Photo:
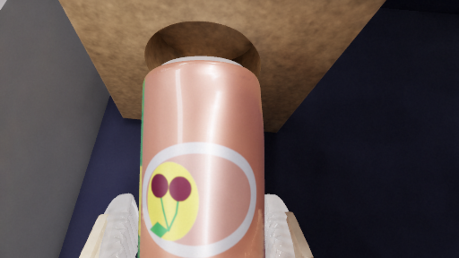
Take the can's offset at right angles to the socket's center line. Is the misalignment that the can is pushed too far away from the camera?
No
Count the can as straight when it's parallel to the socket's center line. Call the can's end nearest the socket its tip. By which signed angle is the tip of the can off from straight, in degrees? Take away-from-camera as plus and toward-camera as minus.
-17.4°
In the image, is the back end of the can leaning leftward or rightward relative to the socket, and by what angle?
Rightward, 5.4°
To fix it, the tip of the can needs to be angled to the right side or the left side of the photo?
It needs to be angled to the right side.
